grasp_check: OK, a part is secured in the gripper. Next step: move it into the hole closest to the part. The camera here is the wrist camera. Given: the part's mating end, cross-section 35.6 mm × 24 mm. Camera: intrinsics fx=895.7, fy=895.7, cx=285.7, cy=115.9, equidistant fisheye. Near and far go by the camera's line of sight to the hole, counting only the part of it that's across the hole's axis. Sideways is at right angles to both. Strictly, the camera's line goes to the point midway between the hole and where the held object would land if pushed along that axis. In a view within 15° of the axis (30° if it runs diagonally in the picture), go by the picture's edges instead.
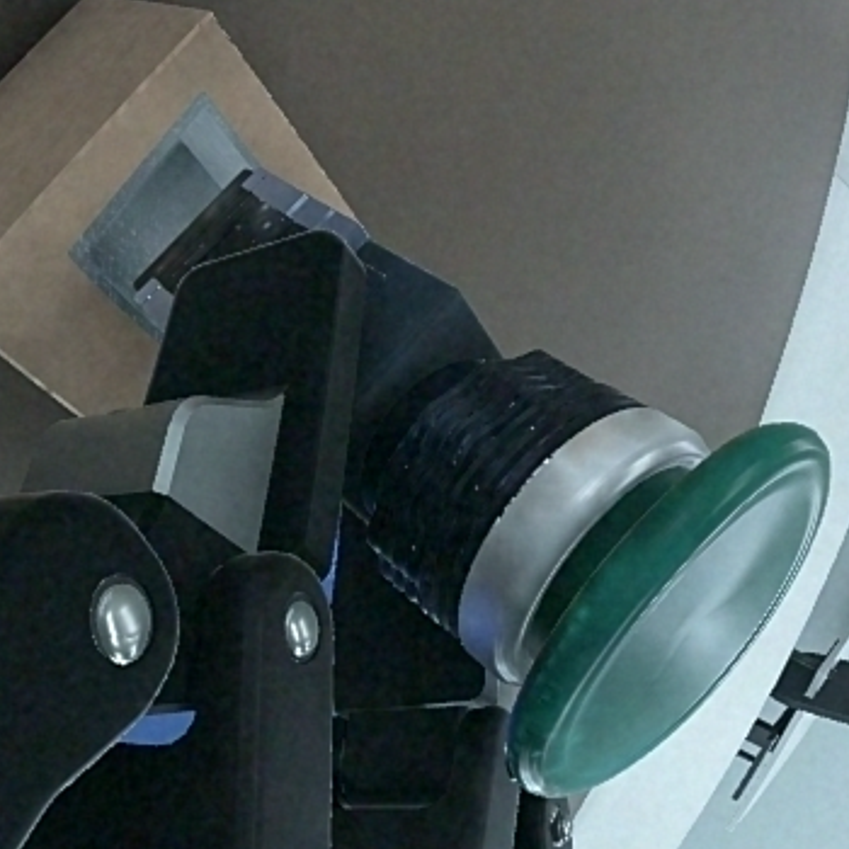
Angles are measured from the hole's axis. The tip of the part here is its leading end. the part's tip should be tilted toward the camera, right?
yes

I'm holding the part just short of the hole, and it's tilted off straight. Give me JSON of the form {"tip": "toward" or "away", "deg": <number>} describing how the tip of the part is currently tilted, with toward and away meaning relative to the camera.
{"tip": "away", "deg": 6}

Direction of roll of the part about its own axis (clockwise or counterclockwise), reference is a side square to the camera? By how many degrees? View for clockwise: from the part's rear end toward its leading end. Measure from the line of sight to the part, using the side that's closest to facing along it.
6° clockwise

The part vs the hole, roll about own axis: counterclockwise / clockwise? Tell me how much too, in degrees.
1° clockwise

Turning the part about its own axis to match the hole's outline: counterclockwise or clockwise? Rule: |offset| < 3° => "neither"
neither

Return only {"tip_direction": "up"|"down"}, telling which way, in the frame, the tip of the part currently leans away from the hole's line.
{"tip_direction": "up"}

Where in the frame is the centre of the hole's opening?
(214, 259)

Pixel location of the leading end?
(255, 300)

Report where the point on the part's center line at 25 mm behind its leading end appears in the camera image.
(354, 381)

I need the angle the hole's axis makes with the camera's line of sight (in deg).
40

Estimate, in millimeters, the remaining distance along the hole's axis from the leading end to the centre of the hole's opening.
12 mm

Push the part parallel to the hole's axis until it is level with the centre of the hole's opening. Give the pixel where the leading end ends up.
(207, 273)

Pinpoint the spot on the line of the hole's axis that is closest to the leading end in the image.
(263, 285)

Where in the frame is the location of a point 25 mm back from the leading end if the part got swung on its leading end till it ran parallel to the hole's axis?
(380, 366)
